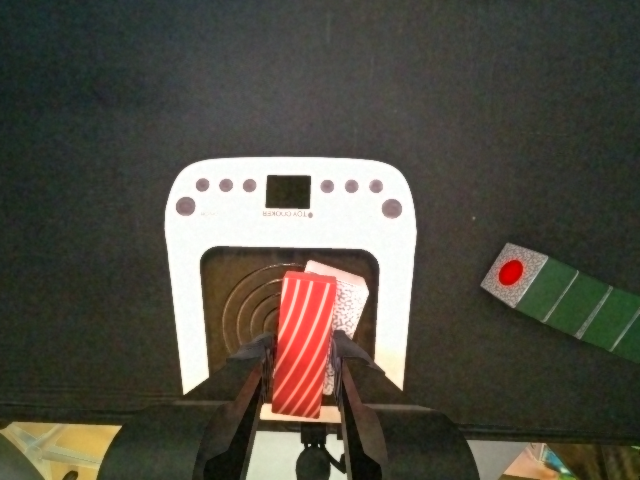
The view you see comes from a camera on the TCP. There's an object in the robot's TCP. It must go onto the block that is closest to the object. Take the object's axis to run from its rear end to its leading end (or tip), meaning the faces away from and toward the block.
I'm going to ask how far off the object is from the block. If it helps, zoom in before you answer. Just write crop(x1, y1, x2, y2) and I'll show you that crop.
crop(170, 230, 420, 480)
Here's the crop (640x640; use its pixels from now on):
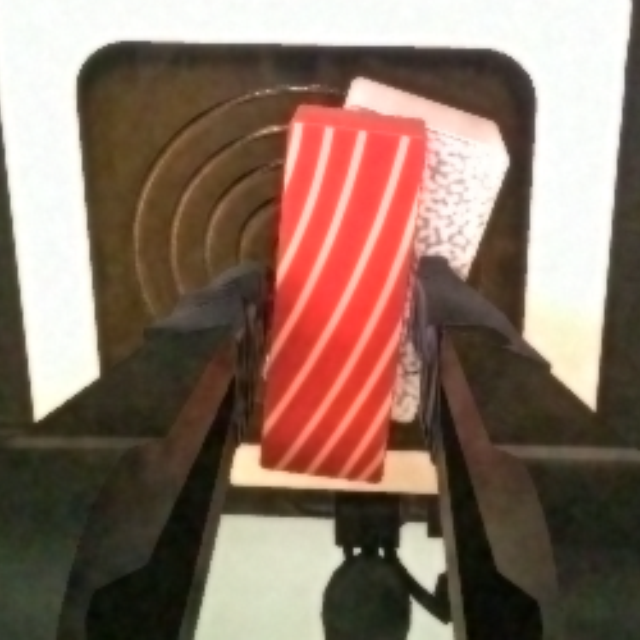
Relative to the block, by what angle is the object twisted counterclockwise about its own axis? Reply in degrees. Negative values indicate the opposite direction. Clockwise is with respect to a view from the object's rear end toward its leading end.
11
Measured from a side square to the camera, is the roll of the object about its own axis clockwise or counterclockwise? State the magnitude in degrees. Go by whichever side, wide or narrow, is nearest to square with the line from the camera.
counterclockwise, 3°
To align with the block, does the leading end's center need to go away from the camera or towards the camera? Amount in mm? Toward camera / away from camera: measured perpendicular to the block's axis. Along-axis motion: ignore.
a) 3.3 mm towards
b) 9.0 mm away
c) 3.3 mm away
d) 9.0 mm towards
c
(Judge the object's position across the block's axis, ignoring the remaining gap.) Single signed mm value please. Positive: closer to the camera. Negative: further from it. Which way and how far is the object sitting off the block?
3.3
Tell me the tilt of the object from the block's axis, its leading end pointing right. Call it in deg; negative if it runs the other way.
0
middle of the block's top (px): [380, 272]
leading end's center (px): [343, 282]
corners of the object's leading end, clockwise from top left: [298, 102], [427, 118], [384, 444], [269, 429]
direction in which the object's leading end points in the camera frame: [0.04, -0.20, 0.98]
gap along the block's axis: 10.7 mm
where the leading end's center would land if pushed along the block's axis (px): [348, 254]
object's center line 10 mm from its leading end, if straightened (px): [338, 312]
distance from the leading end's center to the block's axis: 8.2 mm
